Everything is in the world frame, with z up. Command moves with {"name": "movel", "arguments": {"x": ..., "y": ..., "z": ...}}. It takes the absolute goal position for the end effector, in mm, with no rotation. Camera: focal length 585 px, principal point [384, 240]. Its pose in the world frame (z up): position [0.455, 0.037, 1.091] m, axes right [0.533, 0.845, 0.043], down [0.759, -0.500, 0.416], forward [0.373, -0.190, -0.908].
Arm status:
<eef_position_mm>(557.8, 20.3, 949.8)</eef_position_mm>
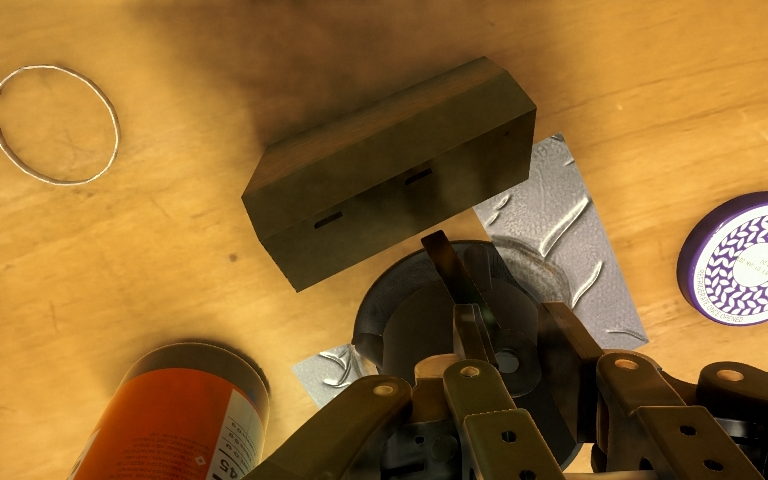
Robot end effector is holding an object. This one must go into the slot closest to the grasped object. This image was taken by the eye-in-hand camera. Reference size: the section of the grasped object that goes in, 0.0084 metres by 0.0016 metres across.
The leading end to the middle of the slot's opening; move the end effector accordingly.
{"name": "movel", "arguments": {"x": 541.5, "y": 26.3, "z": 941.6}}
